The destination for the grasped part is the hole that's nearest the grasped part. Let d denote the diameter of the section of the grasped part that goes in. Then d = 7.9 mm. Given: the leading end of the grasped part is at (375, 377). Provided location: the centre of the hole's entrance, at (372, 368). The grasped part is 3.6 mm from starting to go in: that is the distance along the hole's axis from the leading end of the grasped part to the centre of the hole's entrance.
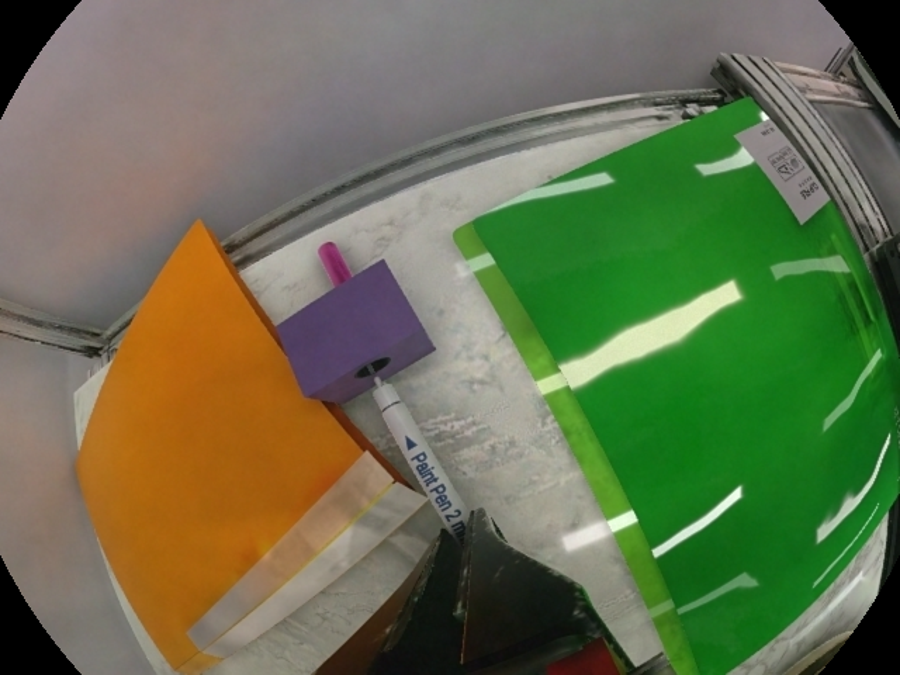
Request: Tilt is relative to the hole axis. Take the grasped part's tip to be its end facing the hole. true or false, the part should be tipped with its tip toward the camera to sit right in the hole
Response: true
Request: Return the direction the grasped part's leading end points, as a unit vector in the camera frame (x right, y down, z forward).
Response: [-0.51, -0.79, 0.34]
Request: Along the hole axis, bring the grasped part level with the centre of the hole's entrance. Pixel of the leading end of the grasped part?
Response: (371, 368)
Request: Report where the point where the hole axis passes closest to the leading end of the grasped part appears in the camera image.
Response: (376, 376)
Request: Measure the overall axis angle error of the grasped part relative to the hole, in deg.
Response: 6°
